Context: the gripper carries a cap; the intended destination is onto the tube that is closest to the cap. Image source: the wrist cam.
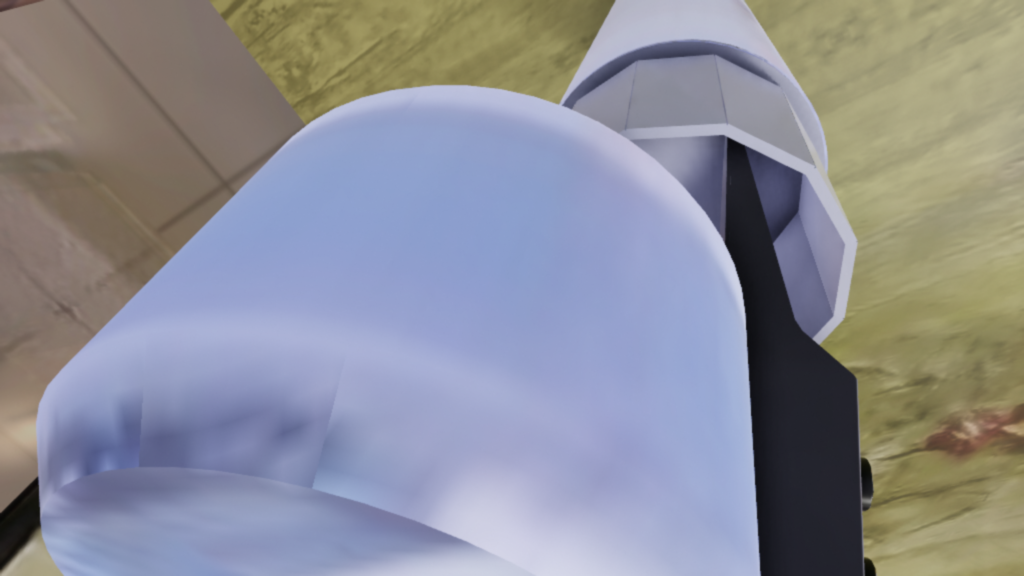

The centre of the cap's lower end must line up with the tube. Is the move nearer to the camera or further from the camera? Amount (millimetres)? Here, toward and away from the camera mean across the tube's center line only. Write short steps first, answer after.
Leading end at [487, 311], tube at [675, 281]
Gap along the axis ≈ 24.4 mm
Pushed straight on, it lands at [528, 207]
Its miss has a component of 49.1 px nearer to the camera
Scale that way ≈ 6.32 px/mm
Offset = 49.1 / 6.32 = 7.8 mm
Final answer: 7.8 mm further
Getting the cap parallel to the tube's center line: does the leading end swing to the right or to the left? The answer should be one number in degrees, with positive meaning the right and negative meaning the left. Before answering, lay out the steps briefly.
Leading end at [487, 311]
20 mm back along its center line: [427, 470]
If it were straight, that would be at [430, 453]
The difference has a component of 3.5 px to the left
At about 11.95 px/mm, that's 3.5 / 11.95 = 0.3 mm
Its rear end leans asin(0.3 / 20) = 1° that way, so its leading end points to the right
Final answer: -1
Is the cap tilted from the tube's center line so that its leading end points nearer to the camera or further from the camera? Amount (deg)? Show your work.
If it were straight, the cap would be seen about 38° from end-on
It's seen about 45° from end-on
Its rear end leans 45 - 38 = 7° further from the camera, so its leading end points nearer to the camera
Final answer: 7 degrees nearer
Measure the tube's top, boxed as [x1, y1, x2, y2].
[514, 122, 854, 401]
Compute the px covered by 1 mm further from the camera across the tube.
6.1
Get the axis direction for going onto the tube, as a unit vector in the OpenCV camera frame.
[0.20, -0.55, 0.81]
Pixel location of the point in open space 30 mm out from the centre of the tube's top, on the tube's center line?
[675, 441]
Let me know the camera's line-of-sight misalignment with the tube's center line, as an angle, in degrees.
33
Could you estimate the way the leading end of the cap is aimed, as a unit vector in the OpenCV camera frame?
[0.22, -0.64, 0.73]
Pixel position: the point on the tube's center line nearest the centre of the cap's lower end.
[675, 403]
